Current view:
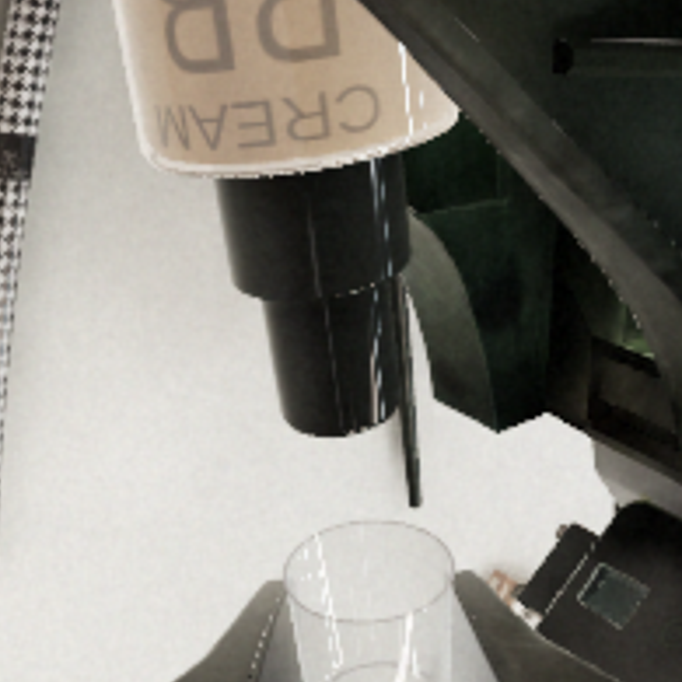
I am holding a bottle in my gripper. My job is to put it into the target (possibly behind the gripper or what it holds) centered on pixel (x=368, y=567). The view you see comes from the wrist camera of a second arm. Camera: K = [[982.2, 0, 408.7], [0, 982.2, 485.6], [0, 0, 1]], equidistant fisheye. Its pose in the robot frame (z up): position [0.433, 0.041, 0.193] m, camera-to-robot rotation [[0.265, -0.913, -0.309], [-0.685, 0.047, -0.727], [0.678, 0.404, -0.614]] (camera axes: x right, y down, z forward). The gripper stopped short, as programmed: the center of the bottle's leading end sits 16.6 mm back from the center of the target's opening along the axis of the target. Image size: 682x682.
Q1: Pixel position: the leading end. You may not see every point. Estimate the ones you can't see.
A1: (341, 409)

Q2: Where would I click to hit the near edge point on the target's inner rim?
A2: (373, 619)

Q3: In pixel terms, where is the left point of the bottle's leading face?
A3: (281, 417)

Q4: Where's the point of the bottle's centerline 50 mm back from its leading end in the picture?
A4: (288, 30)

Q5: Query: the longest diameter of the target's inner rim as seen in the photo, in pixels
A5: 165 px

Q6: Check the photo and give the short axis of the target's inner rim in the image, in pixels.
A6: 97 px

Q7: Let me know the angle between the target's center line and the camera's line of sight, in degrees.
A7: 54 deg

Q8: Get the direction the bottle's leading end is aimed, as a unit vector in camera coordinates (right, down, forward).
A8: [0.09, 0.82, 0.57]

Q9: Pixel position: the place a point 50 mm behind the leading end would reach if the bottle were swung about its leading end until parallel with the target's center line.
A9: (312, 25)

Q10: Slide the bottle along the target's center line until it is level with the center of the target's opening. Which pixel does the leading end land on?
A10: (350, 514)

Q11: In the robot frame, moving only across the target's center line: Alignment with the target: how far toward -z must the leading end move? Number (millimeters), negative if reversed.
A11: -11.4

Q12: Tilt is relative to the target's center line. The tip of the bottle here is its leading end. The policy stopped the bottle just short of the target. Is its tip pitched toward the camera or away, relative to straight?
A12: Its tip is pitched away from the camera.

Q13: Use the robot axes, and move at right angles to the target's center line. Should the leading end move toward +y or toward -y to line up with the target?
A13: +y

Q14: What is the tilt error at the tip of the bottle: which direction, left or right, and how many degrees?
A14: Right, 3°

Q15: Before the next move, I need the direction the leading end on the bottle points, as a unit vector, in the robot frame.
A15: [-0.90, -0.44, 0.04]

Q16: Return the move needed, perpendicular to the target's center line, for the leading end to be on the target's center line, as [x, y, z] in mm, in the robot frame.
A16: [-1.9, 6.2, 11.4]

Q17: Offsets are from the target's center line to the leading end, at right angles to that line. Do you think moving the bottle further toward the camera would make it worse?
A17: No

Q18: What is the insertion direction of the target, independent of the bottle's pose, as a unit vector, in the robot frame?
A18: [-0.93, -0.37, 0.05]
